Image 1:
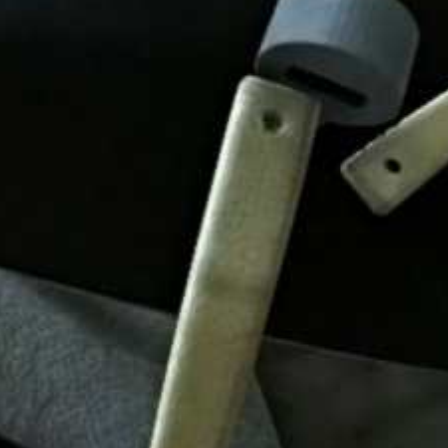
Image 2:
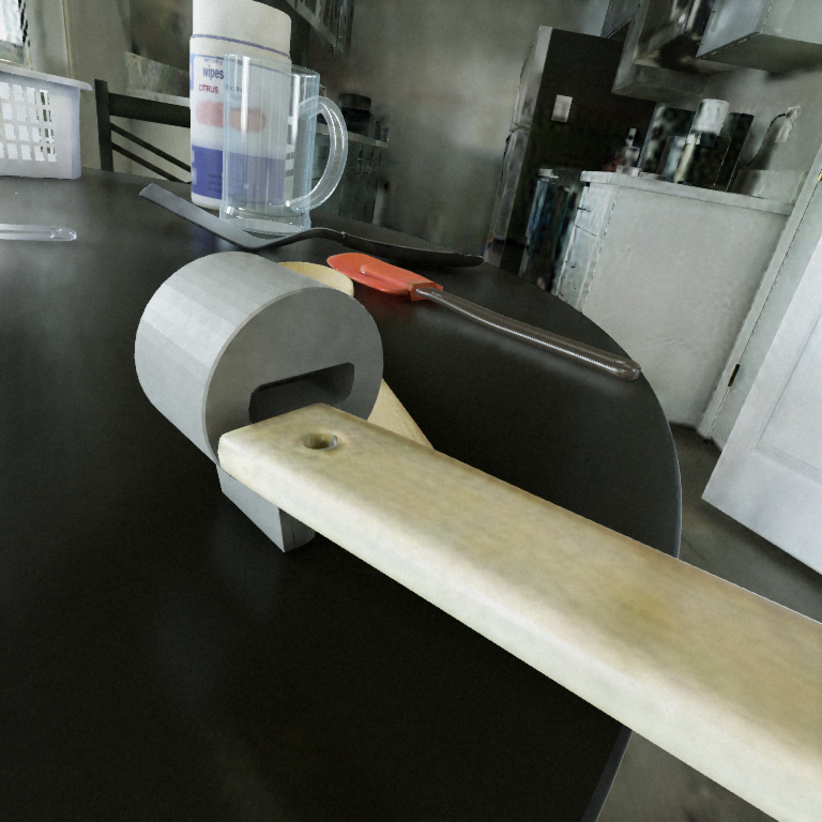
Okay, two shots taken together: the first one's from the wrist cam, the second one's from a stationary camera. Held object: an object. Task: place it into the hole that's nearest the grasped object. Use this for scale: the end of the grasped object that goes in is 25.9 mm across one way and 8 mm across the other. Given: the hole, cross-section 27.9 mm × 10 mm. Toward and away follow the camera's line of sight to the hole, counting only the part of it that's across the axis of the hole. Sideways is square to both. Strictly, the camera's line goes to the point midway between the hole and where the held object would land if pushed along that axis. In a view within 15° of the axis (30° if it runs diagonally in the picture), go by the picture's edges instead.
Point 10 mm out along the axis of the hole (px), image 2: (333, 411)
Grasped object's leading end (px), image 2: (270, 430)
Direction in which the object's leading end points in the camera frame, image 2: [-0.74, -0.31, 0.59]
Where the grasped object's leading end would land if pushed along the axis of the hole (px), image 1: (286, 74)
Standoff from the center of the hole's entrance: 6.7 mm
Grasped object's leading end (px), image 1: (281, 89)
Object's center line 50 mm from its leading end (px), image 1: (246, 218)
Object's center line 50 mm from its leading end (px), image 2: (473, 544)
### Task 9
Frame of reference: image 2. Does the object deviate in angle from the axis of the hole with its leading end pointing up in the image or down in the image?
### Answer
Down
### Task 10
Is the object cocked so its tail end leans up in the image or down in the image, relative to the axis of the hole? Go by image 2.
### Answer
Up
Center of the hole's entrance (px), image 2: (305, 393)
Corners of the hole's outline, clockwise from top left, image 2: (248, 387), (355, 360), (352, 398), (249, 430)
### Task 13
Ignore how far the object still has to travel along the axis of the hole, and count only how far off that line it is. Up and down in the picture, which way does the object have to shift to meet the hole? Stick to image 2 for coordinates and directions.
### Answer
Up
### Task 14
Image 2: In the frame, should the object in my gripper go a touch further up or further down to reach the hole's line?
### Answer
up
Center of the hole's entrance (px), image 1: (327, 87)
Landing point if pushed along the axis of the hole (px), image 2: (252, 416)
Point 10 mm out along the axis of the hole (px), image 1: (319, 110)
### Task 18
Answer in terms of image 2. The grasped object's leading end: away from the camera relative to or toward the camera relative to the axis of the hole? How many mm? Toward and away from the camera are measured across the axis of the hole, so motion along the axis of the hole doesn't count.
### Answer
Toward, 8.1 mm
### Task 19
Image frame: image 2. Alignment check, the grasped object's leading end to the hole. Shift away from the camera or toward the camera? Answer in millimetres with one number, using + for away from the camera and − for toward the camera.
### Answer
+8.1
